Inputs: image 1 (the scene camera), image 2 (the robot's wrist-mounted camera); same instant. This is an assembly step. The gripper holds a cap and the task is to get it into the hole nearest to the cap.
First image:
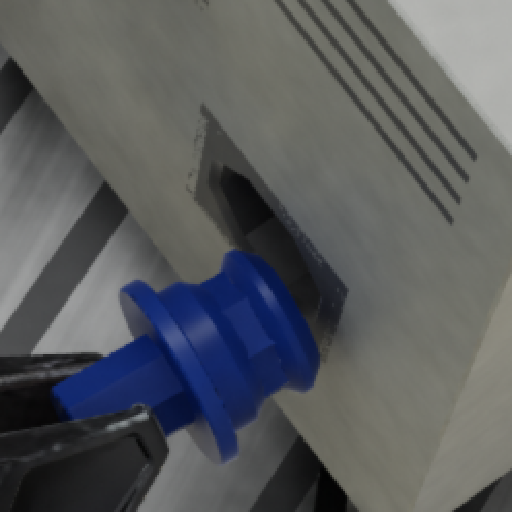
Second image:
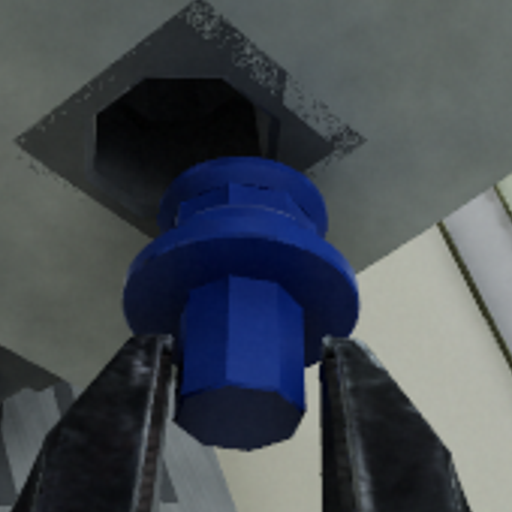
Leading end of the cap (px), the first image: (287, 310)
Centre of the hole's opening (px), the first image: (265, 239)
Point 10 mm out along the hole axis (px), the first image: (194, 287)
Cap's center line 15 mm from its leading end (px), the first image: (173, 376)
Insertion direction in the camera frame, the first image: [0.80, -0.54, 0.26]
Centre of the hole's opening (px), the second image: (180, 150)
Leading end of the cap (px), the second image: (243, 205)
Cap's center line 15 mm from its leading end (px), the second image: (240, 310)
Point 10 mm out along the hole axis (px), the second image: (185, 217)
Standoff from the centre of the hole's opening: 3 mm
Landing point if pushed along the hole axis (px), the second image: (240, 184)
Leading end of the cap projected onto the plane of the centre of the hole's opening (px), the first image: (310, 293)
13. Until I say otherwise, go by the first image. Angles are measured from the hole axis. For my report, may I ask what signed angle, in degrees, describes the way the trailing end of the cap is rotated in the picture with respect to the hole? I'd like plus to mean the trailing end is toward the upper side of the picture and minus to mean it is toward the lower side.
+5°
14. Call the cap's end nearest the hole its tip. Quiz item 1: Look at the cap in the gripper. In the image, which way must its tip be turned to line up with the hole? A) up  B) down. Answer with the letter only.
A
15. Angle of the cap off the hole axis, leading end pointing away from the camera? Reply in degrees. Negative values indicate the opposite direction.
-5
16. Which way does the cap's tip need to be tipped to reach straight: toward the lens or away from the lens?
Away from the lens, by 5°.
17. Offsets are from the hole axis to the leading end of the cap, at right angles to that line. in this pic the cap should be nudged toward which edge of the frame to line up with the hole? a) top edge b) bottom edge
a
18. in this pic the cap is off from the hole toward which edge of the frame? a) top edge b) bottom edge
b
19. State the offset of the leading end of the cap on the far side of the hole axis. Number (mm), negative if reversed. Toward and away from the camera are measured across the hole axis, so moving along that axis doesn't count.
-3
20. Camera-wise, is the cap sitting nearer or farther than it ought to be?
nearer
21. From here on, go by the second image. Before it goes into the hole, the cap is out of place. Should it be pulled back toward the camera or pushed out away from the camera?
Pulled back
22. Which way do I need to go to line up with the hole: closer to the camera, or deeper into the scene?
Closer to the camera.
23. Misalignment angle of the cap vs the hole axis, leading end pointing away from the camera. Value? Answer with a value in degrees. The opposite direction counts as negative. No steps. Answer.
2
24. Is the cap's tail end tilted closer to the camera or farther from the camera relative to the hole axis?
Closer
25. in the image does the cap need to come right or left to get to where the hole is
left
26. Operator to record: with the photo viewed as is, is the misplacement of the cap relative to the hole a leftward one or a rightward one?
Rightward
